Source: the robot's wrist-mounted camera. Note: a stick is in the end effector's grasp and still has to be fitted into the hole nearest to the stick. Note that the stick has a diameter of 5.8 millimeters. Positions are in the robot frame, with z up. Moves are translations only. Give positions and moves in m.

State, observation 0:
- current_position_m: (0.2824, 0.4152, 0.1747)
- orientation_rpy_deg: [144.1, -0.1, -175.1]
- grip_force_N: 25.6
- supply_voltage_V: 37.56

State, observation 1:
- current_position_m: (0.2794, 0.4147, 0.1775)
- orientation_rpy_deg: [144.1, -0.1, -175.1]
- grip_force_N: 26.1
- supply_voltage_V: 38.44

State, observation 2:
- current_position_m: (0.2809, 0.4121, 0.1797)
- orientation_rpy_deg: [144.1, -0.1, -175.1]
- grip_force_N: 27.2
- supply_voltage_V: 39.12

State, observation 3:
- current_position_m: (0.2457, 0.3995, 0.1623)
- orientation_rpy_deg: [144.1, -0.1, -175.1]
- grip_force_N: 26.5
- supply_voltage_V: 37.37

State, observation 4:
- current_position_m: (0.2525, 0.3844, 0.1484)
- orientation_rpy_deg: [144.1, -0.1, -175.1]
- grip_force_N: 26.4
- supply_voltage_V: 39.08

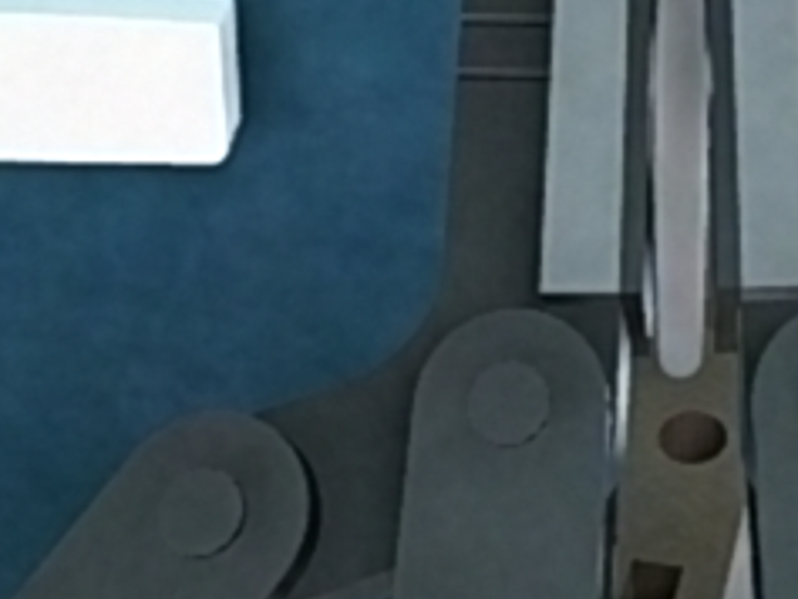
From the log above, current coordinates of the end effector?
(0.2525, 0.3844, 0.1484)
